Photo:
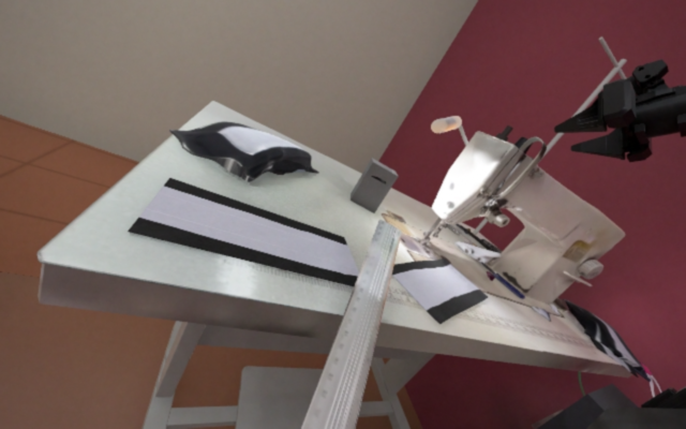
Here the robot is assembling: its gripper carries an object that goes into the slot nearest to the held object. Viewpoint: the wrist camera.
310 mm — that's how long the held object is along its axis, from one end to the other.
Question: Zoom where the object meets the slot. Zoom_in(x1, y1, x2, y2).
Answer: zoom_in(360, 140, 500, 280)
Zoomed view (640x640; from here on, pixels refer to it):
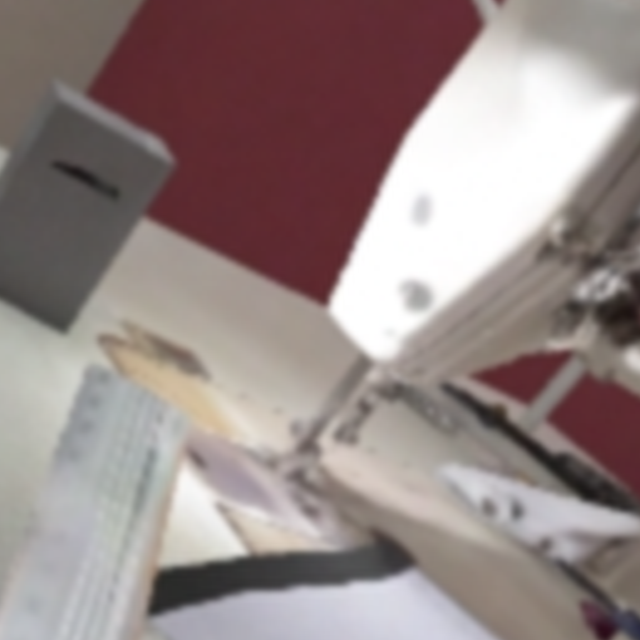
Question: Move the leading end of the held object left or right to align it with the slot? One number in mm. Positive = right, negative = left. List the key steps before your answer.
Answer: Leading end at [141, 389], slot at [85, 177]
Gap along the axis ≈ 203.3 mm
Pushed straight in, it lands at [82, 185]
Its miss has a component of 2.7 px left
Scale that way ≈ 2.48 px/mm
Offset = 2.7 / 2.48 = 1.1 mm
Answer: +1.1
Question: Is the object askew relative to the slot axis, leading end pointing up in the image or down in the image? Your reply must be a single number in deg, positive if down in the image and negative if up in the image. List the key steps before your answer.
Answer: Leading end at [141, 389]
50 mm back along its center line: [100, 524]
If it were straight, that would be at [169, 486]
The difference has a component of 47.4 px down in the image
At about 4.15 px/mm, that's 47.4 / 4.15 = 11.4 mm
Its rear end leans asin(11.4 / 50) = 13° that way, so its leading end points up in the image
Answer: -13
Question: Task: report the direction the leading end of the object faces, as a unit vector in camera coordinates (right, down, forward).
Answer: [0.32, -0.55, 0.77]
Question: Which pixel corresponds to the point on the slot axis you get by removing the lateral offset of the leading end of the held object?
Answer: [146, 376]
